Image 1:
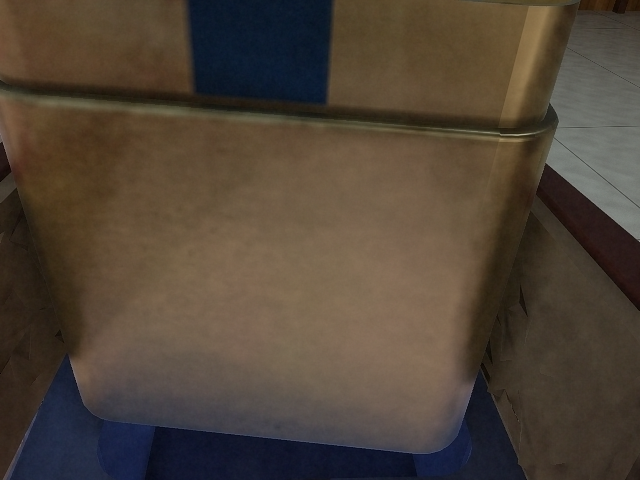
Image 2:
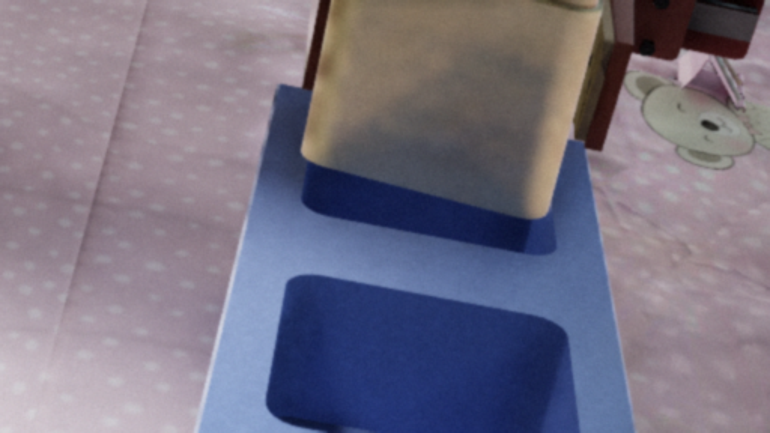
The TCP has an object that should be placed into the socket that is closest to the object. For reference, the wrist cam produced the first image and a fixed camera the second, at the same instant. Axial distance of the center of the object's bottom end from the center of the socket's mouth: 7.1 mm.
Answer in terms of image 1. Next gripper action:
Turn the object 8.5° counterclockwise, as seen from its upper end. Then slide it straight in.
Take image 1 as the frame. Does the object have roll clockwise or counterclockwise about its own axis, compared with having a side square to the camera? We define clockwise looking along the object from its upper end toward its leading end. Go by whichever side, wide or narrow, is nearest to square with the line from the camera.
clockwise
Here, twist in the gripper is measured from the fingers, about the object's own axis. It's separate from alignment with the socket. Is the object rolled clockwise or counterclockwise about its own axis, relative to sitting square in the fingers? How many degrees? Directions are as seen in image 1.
clockwise, 7.5°
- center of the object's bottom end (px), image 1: (288, 304)
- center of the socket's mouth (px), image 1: (287, 338)
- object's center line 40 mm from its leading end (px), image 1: (295, 32)
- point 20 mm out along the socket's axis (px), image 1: (291, 233)
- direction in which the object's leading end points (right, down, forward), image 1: [-0.05, 0.81, 0.59]
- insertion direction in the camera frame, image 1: [-0.06, 0.82, 0.57]
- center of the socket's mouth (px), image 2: (430, 181)
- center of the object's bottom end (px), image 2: (437, 148)
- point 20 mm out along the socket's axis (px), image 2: (451, 88)
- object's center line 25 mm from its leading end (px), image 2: (465, 28)
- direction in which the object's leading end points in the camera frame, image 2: [-0.20, 0.89, 0.41]
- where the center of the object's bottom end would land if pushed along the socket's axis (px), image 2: (430, 181)
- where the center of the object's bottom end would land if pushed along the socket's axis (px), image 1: (287, 338)
